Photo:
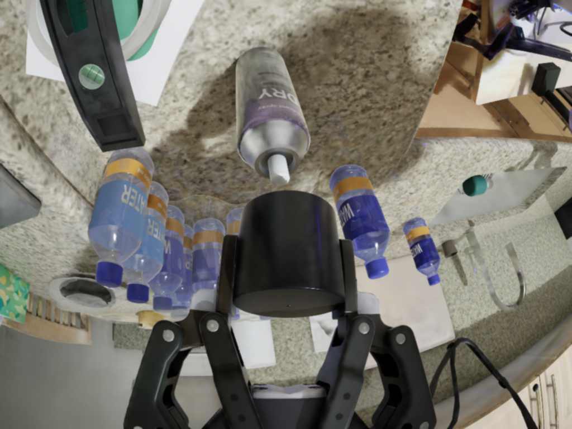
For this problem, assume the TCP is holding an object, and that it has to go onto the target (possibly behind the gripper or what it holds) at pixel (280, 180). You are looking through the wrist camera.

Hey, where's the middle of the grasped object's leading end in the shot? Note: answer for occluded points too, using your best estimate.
(288, 221)
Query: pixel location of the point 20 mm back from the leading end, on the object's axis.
(288, 254)
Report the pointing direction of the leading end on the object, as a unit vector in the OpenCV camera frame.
[0.00, -0.81, 0.58]
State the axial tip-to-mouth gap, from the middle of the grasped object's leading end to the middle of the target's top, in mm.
30.2
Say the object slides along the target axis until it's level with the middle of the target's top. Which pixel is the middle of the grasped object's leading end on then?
(280, 178)
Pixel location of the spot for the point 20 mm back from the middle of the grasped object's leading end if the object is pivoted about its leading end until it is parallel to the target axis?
(294, 255)
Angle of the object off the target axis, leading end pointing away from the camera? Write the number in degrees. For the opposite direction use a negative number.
5
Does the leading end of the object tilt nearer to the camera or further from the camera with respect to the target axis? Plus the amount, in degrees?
5° further
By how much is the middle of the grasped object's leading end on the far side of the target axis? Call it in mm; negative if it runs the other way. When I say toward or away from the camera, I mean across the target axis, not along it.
-2.5
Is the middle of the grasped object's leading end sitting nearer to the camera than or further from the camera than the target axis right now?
Nearer
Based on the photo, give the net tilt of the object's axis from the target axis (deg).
9
